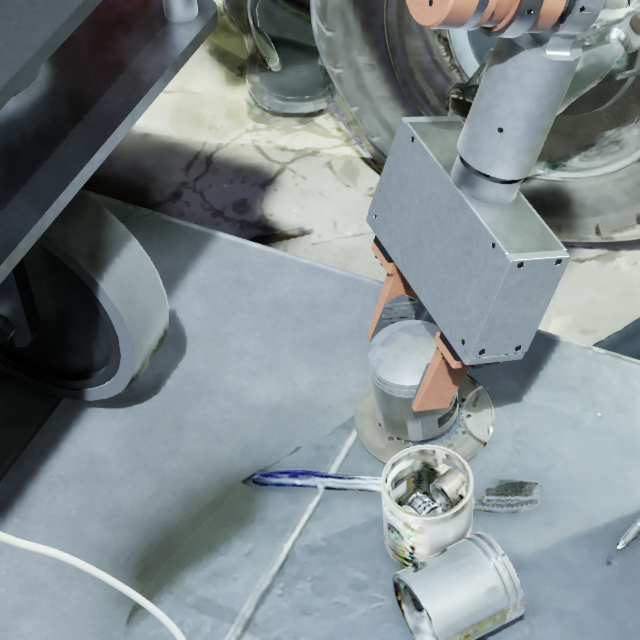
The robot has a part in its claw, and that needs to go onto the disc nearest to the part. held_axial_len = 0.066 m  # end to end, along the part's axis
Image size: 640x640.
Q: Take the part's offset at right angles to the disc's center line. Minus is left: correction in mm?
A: 5 mm

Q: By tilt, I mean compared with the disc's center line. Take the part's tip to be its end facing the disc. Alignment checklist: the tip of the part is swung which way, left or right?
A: right

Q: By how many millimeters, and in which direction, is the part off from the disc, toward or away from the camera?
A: 2 mm away from the camera
